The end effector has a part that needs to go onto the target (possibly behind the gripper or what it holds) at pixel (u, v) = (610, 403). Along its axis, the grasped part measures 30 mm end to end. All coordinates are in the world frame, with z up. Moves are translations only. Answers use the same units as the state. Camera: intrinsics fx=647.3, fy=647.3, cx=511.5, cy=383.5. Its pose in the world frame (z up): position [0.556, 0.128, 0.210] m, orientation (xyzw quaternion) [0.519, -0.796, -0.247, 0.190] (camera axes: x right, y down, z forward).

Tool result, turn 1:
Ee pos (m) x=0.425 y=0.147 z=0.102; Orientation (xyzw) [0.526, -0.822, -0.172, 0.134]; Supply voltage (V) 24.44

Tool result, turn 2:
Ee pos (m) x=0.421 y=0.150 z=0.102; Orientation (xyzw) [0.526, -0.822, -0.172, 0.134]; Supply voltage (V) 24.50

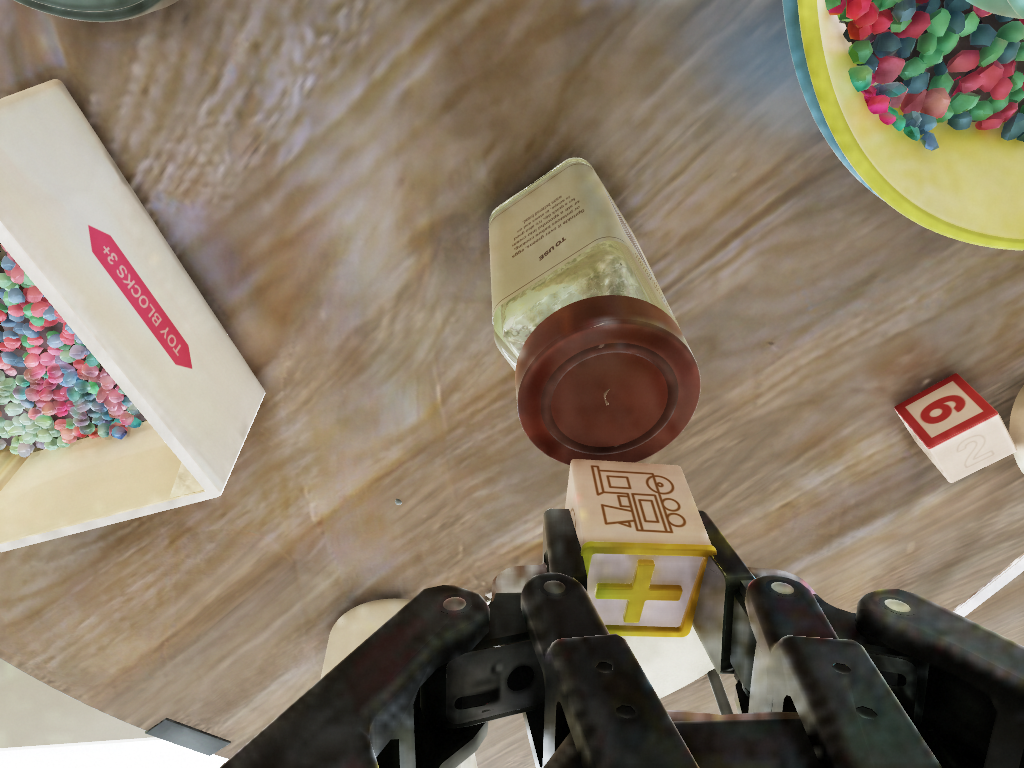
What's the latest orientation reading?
[0.526, -0.822, -0.172, 0.134]
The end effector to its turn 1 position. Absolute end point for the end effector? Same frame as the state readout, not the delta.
x=0.425 y=0.147 z=0.102
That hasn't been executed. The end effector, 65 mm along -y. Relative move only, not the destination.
x=0.000 y=-0.065 z=0.000
